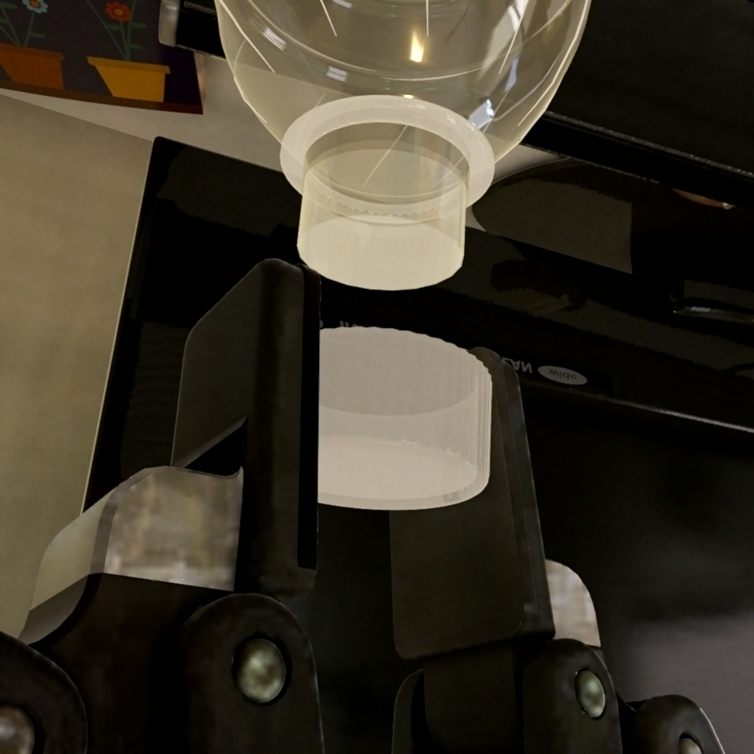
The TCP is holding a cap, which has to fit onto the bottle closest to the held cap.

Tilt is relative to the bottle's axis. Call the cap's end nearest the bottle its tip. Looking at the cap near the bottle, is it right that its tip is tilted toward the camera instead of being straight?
No

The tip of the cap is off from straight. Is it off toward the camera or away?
away

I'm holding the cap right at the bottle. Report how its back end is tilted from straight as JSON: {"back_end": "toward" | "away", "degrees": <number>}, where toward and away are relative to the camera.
{"back_end": "toward", "degrees": 7}

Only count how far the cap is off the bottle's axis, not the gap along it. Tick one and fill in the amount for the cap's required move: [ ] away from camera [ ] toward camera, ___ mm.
Away from camera, 7.5 mm

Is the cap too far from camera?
No
